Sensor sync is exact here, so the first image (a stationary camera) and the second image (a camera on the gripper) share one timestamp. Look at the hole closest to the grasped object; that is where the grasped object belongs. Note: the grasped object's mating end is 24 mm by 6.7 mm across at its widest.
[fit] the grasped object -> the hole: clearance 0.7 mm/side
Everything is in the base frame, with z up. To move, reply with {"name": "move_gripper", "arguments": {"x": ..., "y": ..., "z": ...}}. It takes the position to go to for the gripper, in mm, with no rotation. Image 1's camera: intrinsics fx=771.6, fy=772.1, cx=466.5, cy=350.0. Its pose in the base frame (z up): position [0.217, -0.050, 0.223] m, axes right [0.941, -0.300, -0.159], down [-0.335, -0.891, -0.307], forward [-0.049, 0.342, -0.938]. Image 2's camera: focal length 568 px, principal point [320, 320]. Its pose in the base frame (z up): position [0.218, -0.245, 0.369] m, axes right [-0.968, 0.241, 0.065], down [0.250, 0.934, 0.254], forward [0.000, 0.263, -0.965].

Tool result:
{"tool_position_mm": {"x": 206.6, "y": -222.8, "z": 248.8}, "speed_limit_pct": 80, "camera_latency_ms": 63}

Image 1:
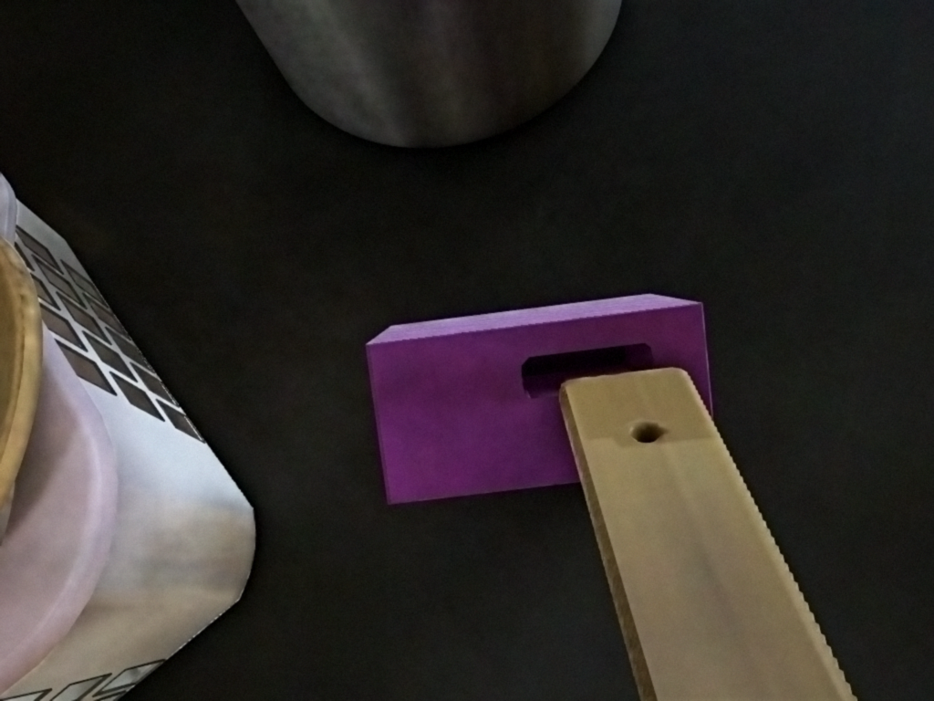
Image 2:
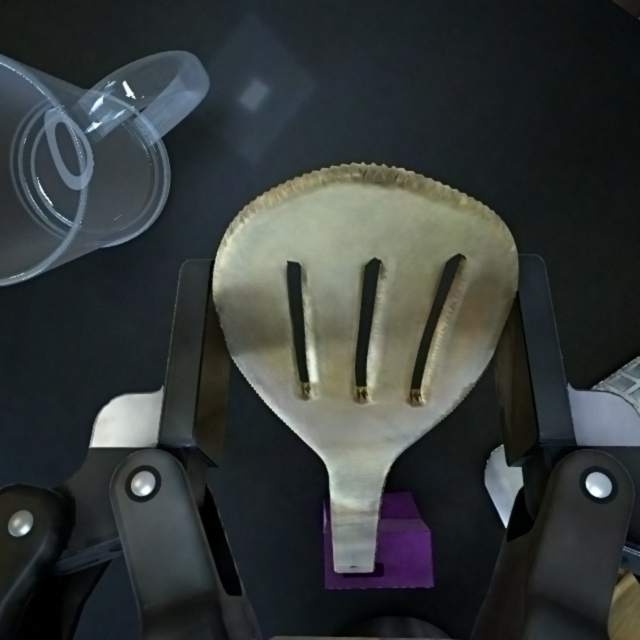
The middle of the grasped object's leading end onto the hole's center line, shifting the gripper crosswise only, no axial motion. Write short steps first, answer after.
Now at {"x": 206.6, "y": -222.8, "z": 248.8}
Move by {"x": -4.8, "y": 3.3, "z": 1.6}
x: 206.6 - 4.8 = 201.8
y: -222.8 + 3.3 = -219.5
z: 248.8 + 1.6 = 250.4
Final answer: {"name": "move_gripper", "arguments": {"x": 201.8, "y": -219.5, "z": 250.4}}
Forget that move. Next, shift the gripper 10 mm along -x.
{"name": "move_gripper", "arguments": {"x": 196.6, "y": -222.8, "z": 248.8}}
